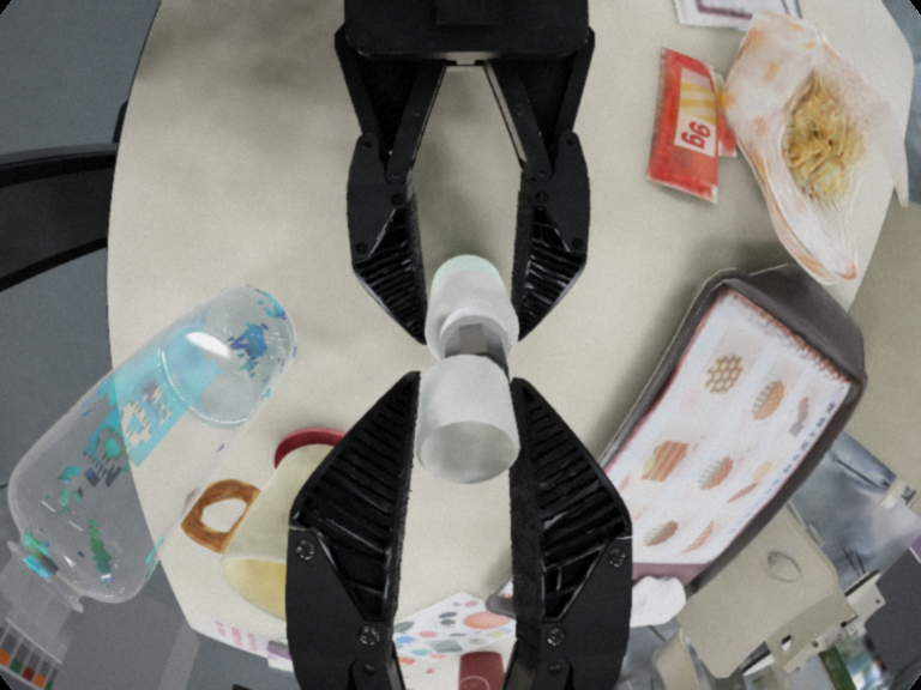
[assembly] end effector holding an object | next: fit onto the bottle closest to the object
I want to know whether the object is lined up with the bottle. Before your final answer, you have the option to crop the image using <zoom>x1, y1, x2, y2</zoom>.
<zoom>420, 320, 570, 470</zoom>
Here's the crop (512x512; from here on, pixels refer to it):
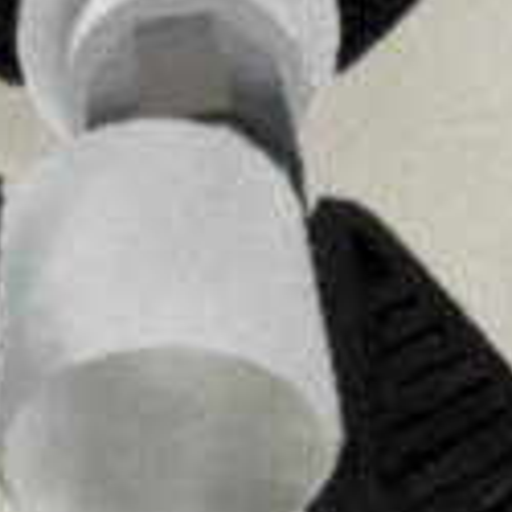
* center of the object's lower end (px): (153, 245)
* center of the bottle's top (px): (198, 210)
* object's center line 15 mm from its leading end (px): (159, 359)
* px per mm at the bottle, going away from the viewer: 9.2
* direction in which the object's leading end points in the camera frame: [-0.02, -0.52, 0.85]
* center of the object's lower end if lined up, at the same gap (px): (202, 245)
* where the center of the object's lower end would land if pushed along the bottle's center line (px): (151, 210)
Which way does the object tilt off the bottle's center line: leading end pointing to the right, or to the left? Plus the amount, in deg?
0 degrees
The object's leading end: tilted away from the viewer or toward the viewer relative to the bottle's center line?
toward
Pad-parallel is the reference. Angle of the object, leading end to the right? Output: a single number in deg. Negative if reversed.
0
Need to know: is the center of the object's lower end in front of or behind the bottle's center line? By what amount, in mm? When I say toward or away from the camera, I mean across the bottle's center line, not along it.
0.5 mm in front
